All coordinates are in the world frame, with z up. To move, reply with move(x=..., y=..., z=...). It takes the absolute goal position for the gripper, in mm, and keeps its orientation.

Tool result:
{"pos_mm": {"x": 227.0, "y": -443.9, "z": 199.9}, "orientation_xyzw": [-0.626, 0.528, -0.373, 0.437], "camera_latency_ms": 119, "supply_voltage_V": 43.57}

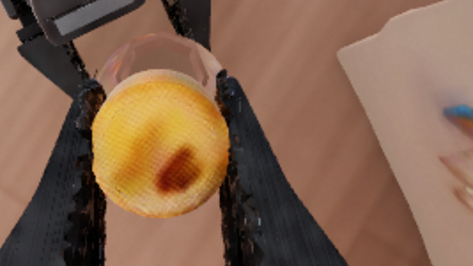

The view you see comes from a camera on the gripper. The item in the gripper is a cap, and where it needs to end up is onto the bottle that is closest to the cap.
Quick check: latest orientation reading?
[-0.626, 0.528, -0.373, 0.437]
